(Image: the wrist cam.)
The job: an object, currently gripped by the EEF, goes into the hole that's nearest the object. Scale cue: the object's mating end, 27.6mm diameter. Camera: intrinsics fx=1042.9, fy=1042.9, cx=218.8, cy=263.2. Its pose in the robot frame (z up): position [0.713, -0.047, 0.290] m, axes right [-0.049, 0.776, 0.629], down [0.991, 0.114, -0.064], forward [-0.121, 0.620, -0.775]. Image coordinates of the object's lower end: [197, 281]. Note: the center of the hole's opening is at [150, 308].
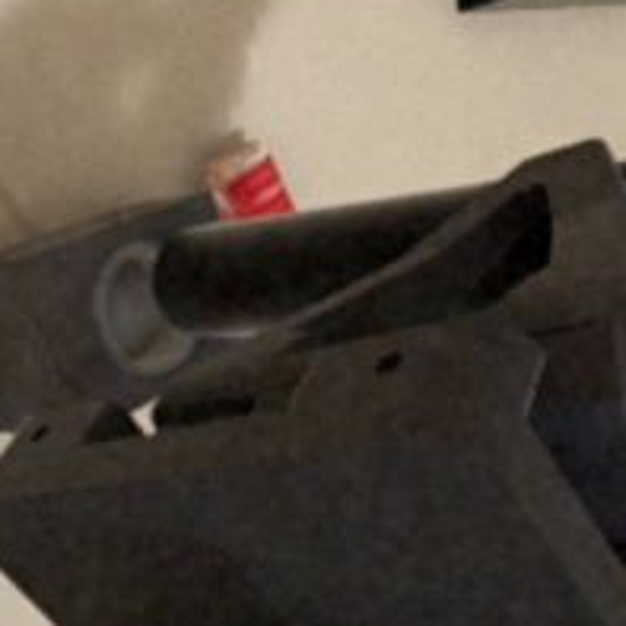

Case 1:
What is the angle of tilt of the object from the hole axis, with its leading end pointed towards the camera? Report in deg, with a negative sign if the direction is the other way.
-3.8

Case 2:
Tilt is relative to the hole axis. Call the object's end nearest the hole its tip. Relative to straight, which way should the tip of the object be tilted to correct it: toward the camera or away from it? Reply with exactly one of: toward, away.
toward

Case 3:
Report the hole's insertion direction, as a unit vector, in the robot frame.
[0.00, 0.00, -1.00]

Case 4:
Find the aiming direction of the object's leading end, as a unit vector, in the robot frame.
[-0.01, 0.06, -1.00]

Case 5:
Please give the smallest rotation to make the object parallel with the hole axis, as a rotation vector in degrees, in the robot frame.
[-4, -1, 0]

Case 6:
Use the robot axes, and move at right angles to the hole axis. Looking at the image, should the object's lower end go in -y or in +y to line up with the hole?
-y

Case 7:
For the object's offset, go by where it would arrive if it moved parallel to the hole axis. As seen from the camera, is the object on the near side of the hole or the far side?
far

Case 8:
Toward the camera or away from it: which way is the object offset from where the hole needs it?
Away

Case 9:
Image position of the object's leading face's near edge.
[151, 284]

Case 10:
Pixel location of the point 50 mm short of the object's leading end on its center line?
[327, 271]

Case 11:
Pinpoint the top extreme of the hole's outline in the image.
[146, 248]

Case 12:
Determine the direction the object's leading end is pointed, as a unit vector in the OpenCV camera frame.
[-0.58, 0.06, 0.81]

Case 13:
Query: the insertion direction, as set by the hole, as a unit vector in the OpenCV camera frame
[-0.63, 0.06, 0.77]

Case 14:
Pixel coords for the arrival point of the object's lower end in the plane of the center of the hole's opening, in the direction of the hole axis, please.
[188, 282]

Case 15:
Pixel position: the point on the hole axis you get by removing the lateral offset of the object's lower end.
[159, 307]

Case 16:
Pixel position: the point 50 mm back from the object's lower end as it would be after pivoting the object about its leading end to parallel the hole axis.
[338, 269]
